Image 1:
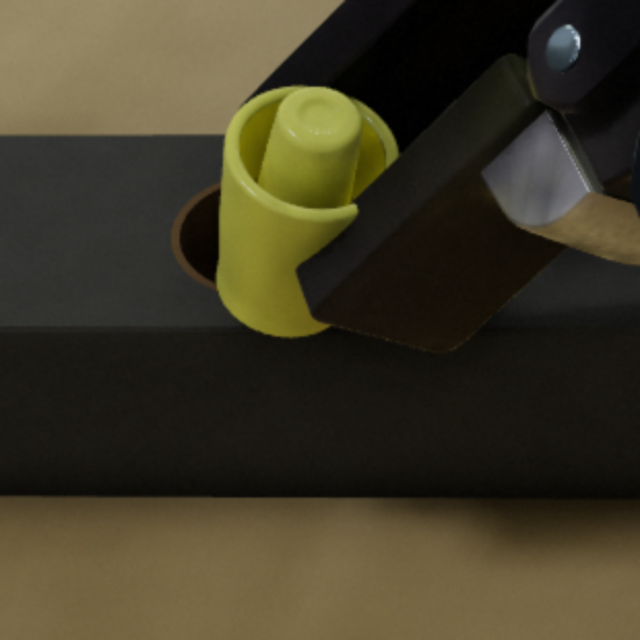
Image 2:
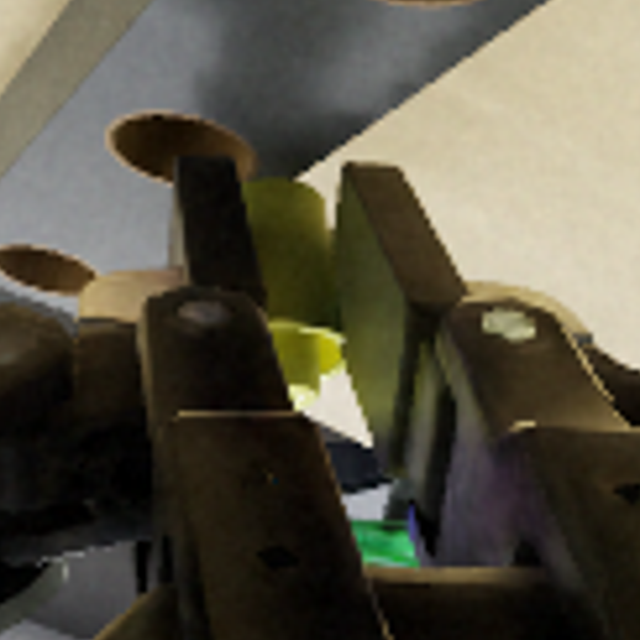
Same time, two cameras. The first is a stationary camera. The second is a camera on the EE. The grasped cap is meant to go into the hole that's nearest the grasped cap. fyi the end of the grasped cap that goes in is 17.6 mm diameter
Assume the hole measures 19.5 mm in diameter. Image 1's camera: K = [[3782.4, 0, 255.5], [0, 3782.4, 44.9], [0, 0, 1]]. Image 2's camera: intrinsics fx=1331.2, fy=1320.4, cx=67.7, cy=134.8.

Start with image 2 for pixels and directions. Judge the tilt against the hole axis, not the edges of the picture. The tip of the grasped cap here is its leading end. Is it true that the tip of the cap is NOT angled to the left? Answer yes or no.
no

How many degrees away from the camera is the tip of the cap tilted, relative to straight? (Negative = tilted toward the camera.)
7°

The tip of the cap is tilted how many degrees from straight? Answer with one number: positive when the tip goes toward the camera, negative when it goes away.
-7°

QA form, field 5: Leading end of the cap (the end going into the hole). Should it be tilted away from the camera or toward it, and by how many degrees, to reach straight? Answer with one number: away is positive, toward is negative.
-7°

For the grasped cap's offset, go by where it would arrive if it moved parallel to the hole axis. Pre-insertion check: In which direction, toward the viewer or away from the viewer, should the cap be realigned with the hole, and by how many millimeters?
Toward the viewer, 2.2 mm

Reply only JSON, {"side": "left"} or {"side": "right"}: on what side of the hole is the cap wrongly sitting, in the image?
{"side": "right"}
